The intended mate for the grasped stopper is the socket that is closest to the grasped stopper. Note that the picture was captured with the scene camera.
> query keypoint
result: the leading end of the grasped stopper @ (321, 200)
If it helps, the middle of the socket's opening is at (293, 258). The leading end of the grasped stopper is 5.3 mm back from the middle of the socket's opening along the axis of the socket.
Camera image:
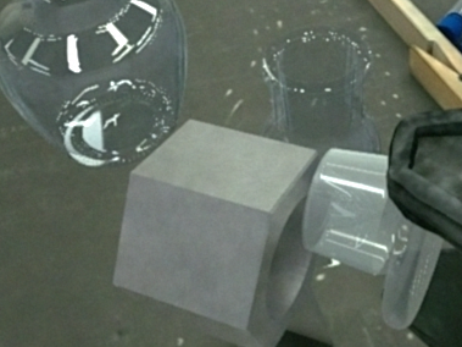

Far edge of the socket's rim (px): (310, 260)
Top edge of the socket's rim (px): (311, 195)
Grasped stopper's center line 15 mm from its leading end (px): (397, 219)
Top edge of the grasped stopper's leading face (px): (336, 148)
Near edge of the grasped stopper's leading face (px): (308, 193)
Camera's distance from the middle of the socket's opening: 13.7 cm
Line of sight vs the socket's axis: 73.7 degrees
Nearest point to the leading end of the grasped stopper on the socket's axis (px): (316, 265)
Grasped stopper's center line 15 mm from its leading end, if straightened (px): (397, 220)
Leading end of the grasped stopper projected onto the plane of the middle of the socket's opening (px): (296, 193)

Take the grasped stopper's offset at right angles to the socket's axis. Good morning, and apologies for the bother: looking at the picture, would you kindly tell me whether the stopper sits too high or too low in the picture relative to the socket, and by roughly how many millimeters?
Too high, by 13 mm

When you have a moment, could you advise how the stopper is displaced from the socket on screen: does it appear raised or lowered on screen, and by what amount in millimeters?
Raised, 13 mm

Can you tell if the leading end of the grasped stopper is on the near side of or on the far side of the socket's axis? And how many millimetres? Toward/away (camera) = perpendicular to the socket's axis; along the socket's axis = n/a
Near side, 11 mm

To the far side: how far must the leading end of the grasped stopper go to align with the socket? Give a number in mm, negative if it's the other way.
+11
